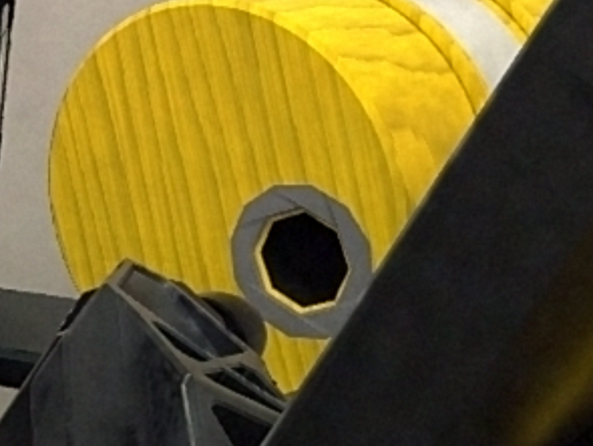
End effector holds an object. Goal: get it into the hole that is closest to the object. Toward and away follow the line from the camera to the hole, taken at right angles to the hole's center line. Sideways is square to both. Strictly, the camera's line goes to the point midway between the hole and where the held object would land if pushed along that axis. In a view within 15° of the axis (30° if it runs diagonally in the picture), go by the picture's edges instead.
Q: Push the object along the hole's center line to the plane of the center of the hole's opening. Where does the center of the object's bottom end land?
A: [347, 275]
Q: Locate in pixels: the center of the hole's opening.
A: [300, 261]
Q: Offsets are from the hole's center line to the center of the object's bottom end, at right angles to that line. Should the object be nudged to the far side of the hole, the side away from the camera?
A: Yes
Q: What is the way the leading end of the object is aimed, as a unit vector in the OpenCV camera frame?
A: [0.60, -0.15, 0.78]
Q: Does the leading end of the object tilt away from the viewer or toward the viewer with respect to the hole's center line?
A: Away
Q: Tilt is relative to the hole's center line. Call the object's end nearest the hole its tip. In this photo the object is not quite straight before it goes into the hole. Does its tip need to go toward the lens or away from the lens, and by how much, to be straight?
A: Toward the lens, 4.1°
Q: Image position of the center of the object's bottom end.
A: [233, 331]
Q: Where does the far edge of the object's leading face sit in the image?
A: [200, 346]
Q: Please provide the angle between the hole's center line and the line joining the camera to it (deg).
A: 32.3°
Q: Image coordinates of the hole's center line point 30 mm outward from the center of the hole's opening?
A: [183, 315]
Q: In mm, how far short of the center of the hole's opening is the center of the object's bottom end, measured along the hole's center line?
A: 30 mm
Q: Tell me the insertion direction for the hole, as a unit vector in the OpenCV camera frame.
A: [0.65, -0.18, 0.74]
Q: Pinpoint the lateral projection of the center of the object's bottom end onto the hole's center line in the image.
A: [183, 315]
